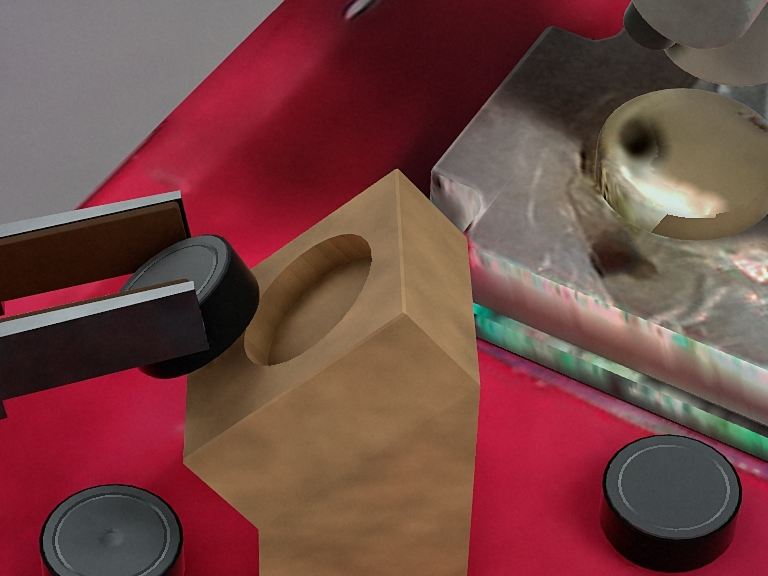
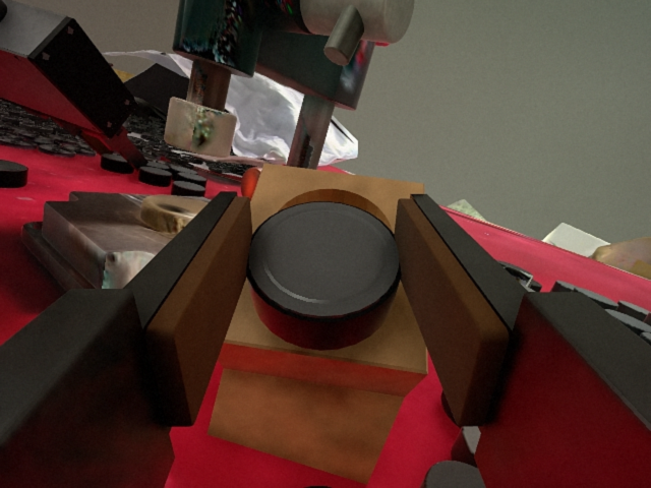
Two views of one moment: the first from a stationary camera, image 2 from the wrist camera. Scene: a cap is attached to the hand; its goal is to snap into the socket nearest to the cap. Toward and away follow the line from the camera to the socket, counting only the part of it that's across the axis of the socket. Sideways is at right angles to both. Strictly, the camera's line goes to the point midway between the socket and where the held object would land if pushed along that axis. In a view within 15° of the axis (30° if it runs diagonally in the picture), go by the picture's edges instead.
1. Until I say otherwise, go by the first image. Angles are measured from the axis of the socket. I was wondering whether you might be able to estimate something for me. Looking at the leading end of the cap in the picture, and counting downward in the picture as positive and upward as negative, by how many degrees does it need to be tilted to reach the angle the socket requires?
-8°
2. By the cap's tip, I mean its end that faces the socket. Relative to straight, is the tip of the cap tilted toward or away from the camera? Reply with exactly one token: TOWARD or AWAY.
AWAY
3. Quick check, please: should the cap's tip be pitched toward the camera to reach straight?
Yes
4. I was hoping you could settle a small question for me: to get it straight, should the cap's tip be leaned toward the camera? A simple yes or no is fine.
Yes
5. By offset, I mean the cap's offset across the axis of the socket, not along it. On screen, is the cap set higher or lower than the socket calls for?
lower
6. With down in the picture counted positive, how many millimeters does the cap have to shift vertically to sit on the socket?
-21.7 mm
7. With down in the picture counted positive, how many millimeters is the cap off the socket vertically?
21.7 mm
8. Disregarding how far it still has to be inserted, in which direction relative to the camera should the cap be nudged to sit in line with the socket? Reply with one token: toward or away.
toward
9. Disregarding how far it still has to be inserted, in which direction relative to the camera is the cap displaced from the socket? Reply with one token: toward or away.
away
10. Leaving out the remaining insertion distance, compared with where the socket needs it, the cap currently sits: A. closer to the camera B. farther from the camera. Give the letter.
B
